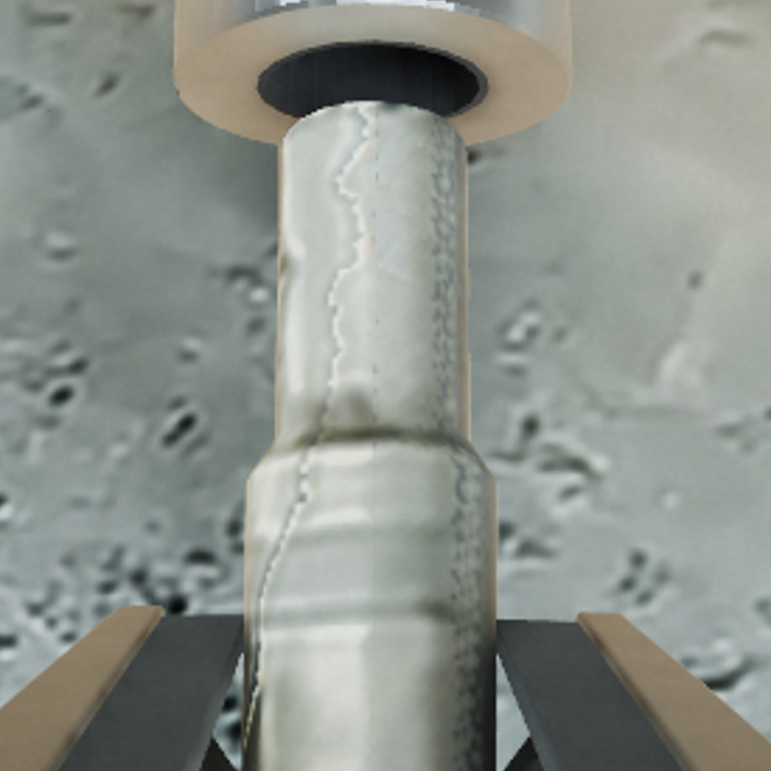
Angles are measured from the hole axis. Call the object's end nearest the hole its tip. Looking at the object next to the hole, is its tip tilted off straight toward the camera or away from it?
Its tip is tilted off away from the camera.

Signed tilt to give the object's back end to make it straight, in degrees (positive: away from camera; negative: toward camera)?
+7°

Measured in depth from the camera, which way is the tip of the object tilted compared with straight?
Away from the camera
